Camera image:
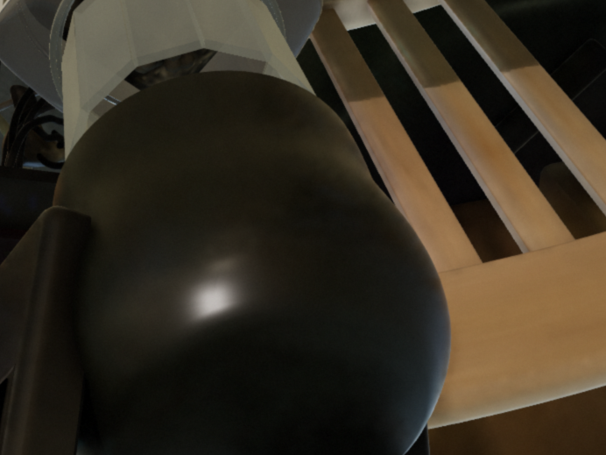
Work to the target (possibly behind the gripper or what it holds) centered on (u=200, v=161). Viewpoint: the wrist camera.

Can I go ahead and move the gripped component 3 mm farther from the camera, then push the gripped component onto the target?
Not yet. That move goes the wrong way. Tilt the gripped component's rear end 2.9° closer to the camera, pivoting on its leading end. Shift the gripped component 3 mm closer to the camera. Then push it straight on.
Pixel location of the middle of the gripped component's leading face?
[212, 208]
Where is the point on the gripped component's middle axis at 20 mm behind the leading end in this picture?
[239, 301]
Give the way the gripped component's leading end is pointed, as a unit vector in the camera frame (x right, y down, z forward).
[-0.22, -0.59, 0.78]
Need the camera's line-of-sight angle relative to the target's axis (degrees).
33.2
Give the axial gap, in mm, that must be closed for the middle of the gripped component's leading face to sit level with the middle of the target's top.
9 mm
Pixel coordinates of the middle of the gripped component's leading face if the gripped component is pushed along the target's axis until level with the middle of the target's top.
[204, 176]
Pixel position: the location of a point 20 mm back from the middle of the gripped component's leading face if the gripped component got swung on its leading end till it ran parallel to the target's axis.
[237, 296]
